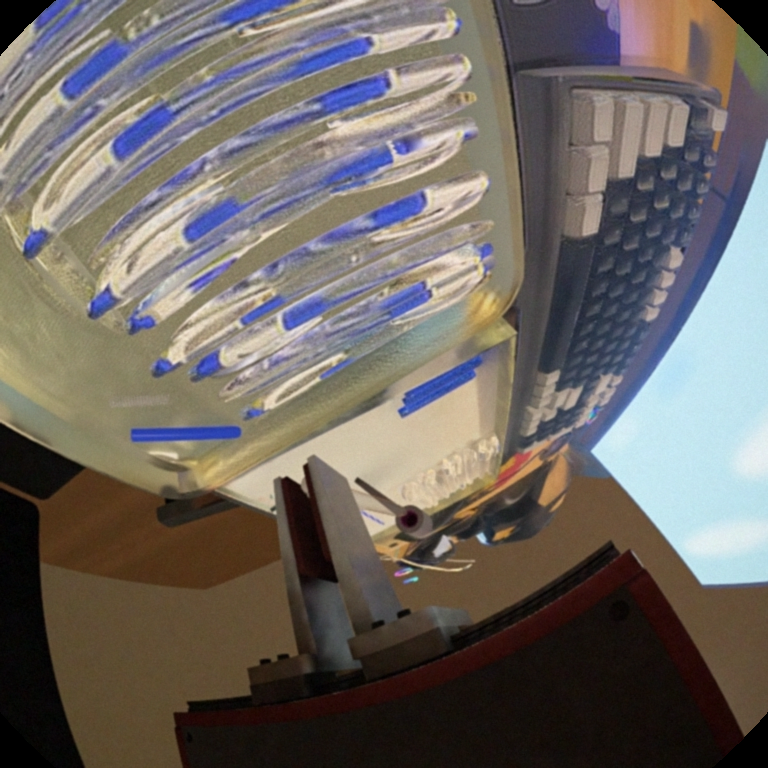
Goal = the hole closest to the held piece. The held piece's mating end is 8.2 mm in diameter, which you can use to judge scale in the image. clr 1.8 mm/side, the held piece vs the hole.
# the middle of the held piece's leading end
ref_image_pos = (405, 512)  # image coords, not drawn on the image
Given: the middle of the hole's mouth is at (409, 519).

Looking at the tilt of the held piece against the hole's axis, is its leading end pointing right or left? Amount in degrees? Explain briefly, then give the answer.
Leading end at (405, 512)
50 mm back along its center line: (379, 505)
If it were straight, that would be at (385, 500)
The difference has a component of 5.7 px left
At about 1.59 px/mm, that's 5.7 / 1.59 = 3.6 mm
Its tail end leans asin(3.6 / 50) = 4° that way, so its leading end points right
Answer: right, 4 degrees
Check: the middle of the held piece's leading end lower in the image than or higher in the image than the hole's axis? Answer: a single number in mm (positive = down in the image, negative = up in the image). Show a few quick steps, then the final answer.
Leading end at (405, 512), hole at (409, 519)
Gap along the axis ≈ 7.6 mm
Pushed straight in, it lands at (407, 513)
Its miss has a component of 5.3 px up in the image
Scale that way ≈ 1.29 px/mm
Offset = 5.3 / 1.29 = 4.1 mm
Answer: -4.1
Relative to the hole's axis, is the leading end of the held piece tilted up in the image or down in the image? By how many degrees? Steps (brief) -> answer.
Leading end at (405, 512)
50 mm back along its center line: (379, 505)
If it were straight, that would be at (385, 500)
The difference has a component of 4.3 px down in the image
At about 1.61 px/mm, that's 4.3 / 1.61 = 2.7 mm
Its tail end leans asin(2.7 / 50) = 3° that way, so its leading end points up in the image
Answer: up, 3 degrees
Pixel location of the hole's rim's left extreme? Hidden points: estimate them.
(401, 519)
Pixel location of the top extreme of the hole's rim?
(409, 511)
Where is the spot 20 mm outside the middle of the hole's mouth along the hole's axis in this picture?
(402, 515)
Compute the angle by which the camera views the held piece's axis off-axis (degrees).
18 degrees
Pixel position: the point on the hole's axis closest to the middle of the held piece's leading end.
(406, 517)
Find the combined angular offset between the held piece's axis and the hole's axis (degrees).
5 degrees
